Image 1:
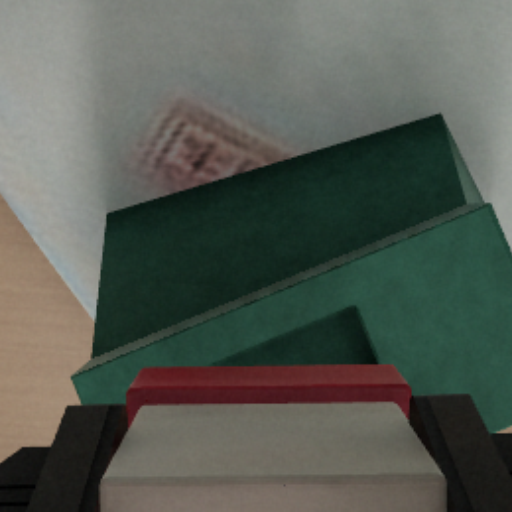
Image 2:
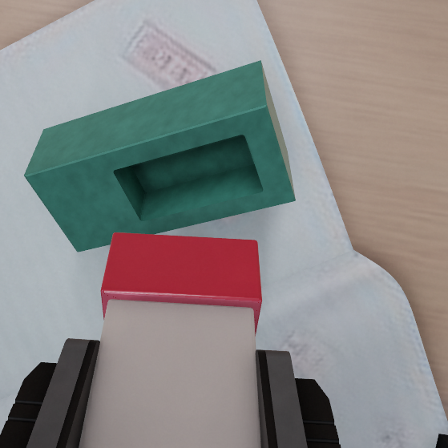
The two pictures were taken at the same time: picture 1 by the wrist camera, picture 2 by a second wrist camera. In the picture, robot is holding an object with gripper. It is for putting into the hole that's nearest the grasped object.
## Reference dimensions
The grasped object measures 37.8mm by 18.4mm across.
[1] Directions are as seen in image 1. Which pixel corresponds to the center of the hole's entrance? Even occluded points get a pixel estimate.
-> (268, 411)
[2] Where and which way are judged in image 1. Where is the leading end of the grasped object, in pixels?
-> (268, 427)
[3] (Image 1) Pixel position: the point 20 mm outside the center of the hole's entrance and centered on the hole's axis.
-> (268, 431)
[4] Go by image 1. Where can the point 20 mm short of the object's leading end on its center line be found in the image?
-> (269, 455)
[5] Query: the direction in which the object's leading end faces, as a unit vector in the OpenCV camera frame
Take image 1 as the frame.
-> [0.02, 0.02, 1.00]
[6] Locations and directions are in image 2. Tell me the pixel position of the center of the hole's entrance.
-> (188, 181)
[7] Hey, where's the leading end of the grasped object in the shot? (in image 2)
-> (183, 259)
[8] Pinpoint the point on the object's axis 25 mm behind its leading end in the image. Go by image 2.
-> (178, 335)
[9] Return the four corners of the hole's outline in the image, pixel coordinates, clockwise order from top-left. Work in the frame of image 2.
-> (112, 170), (244, 133), (264, 191), (140, 221)
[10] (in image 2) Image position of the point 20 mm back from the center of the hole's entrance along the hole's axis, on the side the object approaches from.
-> (185, 225)
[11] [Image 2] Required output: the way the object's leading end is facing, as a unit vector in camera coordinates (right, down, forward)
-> [0.07, -0.66, 0.75]
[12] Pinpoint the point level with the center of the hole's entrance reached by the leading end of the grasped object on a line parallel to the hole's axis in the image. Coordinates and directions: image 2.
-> (188, 187)
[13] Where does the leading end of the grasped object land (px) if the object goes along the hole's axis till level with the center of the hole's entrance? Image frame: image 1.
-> (268, 397)
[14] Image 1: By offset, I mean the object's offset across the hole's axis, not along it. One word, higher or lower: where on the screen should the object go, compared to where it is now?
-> lower
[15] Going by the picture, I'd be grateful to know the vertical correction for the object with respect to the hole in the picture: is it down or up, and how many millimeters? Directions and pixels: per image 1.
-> Down, 2 mm
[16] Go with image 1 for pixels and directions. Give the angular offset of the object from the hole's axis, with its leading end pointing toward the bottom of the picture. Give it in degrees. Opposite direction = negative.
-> -1
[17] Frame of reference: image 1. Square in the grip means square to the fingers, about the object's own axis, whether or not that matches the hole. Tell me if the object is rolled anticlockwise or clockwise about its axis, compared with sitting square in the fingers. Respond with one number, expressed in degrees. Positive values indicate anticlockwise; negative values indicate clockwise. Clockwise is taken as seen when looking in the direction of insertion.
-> -1
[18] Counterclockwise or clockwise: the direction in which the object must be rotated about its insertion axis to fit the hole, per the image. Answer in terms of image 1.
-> counterclockwise
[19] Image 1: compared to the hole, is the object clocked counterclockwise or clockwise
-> clockwise
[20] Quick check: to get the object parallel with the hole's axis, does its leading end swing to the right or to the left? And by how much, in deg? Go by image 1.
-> 0°
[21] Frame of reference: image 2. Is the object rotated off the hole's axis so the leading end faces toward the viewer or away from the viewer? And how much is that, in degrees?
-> 1° away
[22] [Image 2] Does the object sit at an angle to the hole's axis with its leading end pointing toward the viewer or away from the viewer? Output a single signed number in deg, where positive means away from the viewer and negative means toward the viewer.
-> 1
